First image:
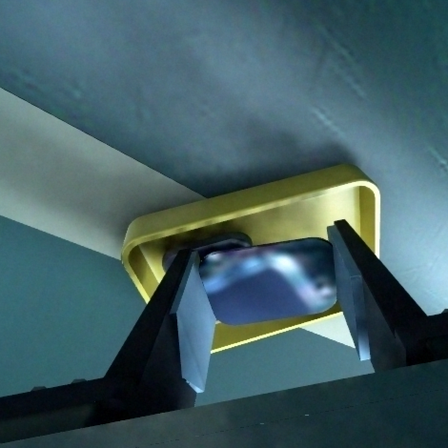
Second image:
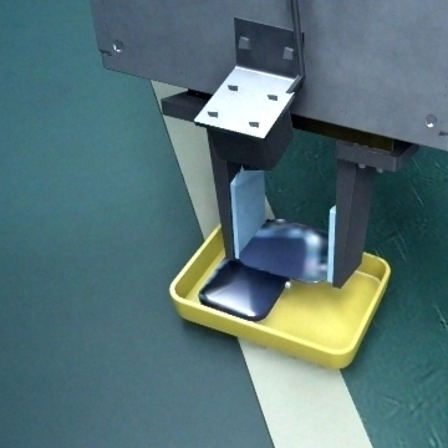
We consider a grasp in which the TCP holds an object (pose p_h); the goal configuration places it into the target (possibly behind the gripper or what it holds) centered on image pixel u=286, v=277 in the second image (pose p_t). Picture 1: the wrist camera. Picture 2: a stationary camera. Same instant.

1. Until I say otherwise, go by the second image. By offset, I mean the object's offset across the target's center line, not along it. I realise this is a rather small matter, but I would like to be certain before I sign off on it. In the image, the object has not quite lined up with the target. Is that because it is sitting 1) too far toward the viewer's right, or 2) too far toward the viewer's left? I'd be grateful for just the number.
1
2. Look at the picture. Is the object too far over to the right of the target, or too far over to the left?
right
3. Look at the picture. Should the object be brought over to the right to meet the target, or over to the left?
left
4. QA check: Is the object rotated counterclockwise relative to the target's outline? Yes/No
No
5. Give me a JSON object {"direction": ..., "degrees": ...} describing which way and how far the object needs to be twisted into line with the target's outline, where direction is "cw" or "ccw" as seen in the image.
{"direction": "ccw", "degrees": 2}
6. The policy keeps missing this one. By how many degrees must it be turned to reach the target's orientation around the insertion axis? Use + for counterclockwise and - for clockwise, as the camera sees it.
2°
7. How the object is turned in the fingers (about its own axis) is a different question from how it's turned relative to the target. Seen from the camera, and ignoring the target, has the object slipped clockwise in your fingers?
Yes
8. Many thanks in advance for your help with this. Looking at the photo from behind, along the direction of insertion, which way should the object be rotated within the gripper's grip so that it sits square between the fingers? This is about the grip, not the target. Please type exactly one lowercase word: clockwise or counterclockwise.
counterclockwise
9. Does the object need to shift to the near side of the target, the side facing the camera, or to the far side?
near
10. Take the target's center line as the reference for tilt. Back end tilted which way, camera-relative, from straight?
Away from the camera.
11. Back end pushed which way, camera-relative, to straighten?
Toward the camera.
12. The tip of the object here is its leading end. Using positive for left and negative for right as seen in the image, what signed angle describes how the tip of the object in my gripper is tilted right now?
-7°
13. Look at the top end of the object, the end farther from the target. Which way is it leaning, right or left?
Left
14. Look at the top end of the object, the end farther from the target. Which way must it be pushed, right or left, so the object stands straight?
Right
